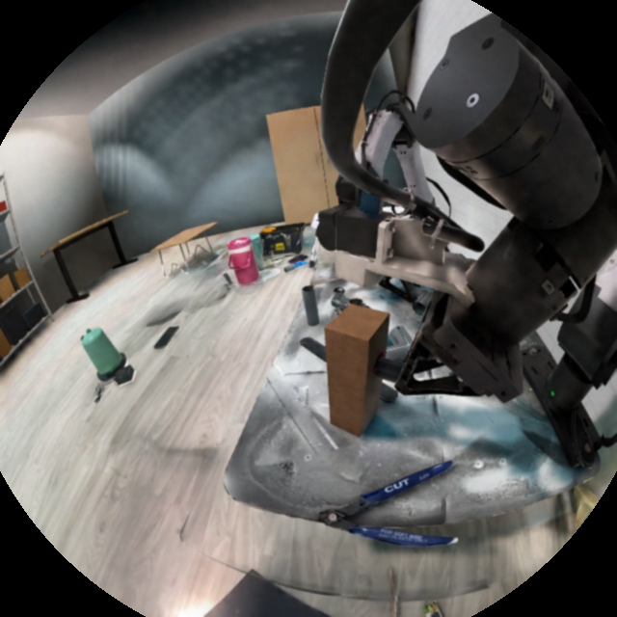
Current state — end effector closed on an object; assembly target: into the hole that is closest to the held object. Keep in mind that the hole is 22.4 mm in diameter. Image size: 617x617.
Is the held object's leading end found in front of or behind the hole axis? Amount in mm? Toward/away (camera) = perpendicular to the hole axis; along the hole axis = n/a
Can't tell exactly from this view: probably between 2.0 mm in front and 14.0 mm behind. A closer look or another angle would help.

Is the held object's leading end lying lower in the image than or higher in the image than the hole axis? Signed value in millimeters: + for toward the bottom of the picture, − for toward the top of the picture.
3.3

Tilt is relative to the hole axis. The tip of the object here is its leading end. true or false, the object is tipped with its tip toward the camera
false

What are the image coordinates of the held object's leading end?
[378, 367]

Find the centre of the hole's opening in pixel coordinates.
[378, 363]

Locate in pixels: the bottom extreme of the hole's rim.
[374, 375]

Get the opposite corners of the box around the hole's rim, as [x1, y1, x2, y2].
[373, 351, 383, 375]

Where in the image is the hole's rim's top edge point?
[382, 351]

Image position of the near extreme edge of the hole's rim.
[375, 362]

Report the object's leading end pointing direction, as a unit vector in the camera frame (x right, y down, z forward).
[-0.76, -0.16, 0.62]

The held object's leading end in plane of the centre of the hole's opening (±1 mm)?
Yes

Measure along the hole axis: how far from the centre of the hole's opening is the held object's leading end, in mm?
0.7 mm

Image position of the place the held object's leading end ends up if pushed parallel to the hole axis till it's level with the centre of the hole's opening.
[378, 366]
